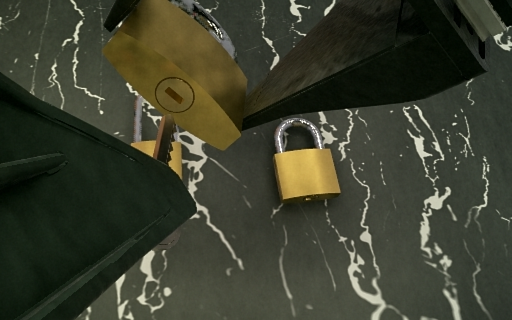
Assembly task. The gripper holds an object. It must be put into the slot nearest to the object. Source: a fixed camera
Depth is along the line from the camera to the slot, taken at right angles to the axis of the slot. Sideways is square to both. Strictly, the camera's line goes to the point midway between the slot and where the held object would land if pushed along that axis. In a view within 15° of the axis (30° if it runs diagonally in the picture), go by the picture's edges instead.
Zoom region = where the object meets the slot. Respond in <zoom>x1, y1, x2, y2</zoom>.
<zoom>120, 70, 240, 190</zoom>
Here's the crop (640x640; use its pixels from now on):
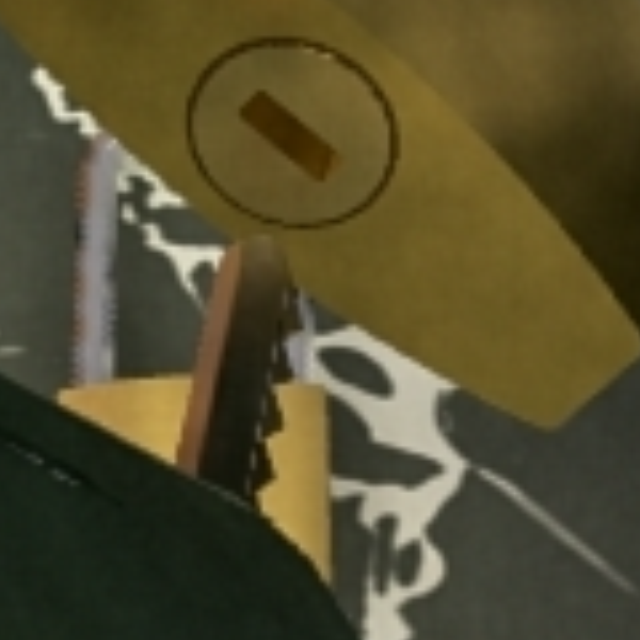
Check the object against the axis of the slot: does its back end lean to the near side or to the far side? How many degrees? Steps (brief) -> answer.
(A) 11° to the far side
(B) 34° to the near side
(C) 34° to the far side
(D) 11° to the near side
Leading end at (262, 246)
10 mm back along its center line: (235, 382)
If it were straight, that would be at (226, 348)
The difference has a component of 31.3 px to the far side
At about 16.63 px/mm, that's 31.3 / 16.63 = 1.9 mm
Its back end leans asin(1.9 / 10) = 11° that way, so its leading end points to the near side
Answer: A
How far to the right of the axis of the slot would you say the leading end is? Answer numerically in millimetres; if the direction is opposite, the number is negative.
0.5
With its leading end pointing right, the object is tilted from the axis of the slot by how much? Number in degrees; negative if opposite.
-5
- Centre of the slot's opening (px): (291, 136)
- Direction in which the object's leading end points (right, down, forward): [0.02, -0.74, 0.68]
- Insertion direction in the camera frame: [0.03, -0.58, 0.82]
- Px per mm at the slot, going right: 18.3
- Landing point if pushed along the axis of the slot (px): (298, 143)
